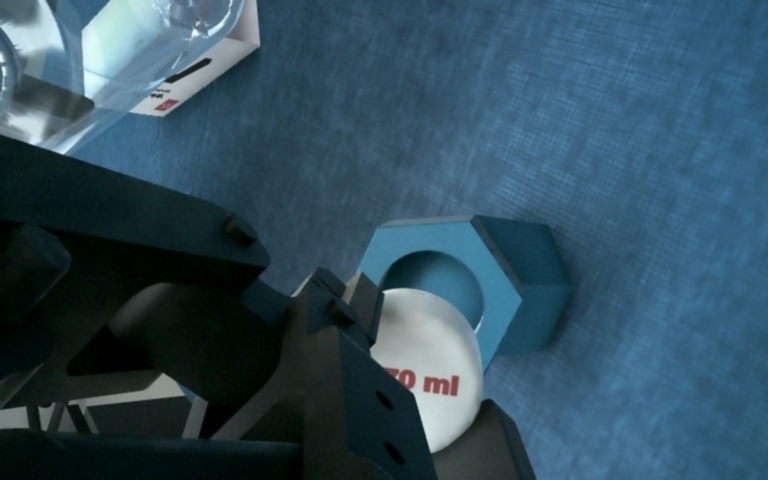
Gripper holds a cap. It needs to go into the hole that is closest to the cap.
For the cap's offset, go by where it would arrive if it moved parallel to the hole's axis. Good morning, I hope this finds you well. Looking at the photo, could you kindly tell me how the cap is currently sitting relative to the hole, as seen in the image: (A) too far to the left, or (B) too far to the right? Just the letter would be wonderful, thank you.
B
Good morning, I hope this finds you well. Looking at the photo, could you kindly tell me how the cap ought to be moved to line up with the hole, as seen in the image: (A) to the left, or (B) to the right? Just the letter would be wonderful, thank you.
A
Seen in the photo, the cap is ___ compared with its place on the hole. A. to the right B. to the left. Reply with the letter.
A
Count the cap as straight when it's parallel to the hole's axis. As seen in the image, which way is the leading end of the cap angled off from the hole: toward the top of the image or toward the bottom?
top
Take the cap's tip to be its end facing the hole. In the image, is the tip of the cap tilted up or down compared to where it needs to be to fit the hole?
up
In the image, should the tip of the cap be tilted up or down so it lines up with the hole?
down
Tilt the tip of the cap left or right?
Right
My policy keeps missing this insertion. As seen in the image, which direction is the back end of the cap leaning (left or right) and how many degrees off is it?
Right, 5 degrees
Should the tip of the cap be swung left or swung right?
It should be swung right.
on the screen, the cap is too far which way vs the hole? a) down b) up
b
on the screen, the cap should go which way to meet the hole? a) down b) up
a
